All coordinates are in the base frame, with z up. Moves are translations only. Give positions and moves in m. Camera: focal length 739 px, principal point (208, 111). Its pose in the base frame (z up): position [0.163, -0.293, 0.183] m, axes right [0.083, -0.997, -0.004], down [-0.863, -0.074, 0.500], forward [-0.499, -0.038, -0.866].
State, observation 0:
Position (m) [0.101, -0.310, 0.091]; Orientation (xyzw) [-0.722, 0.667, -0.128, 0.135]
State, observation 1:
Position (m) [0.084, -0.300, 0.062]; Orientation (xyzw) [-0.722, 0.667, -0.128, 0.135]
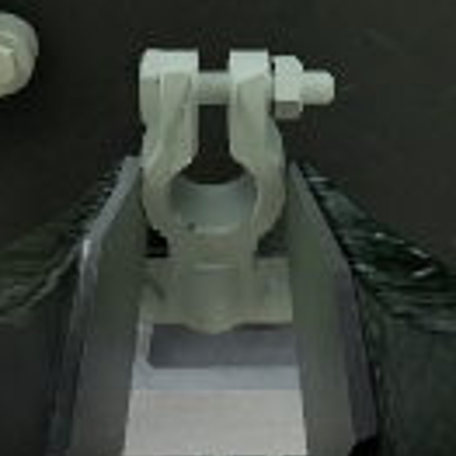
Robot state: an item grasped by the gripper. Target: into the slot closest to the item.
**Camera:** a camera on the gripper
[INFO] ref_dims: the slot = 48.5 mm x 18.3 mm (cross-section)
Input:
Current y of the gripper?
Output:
-0.300 m
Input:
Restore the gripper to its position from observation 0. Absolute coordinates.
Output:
[0.101, -0.310, 0.091]
